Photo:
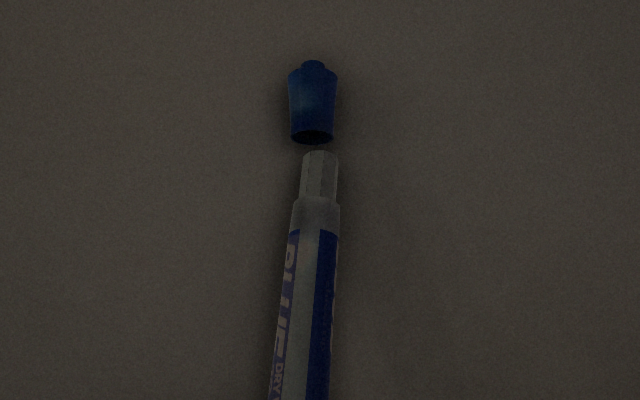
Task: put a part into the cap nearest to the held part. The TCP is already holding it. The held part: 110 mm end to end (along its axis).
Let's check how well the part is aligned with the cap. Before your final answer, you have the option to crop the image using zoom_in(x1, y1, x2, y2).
zoom_in(230, 110, 400, 280)
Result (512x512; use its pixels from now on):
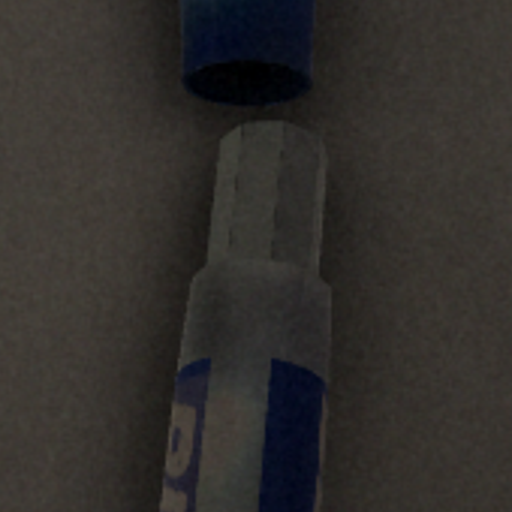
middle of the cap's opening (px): (246, 83)
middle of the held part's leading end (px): (274, 148)
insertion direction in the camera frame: [0.01, -0.97, 0.26]
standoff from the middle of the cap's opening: 8 mm
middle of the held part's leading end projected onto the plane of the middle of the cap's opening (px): (274, 85)

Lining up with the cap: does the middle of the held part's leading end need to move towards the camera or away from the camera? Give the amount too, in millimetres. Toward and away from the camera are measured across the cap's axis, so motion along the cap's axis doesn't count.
0 mm

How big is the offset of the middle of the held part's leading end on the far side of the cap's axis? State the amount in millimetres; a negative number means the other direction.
0

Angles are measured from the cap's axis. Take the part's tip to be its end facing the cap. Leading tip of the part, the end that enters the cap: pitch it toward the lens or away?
Toward the lens
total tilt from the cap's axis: 13 deg
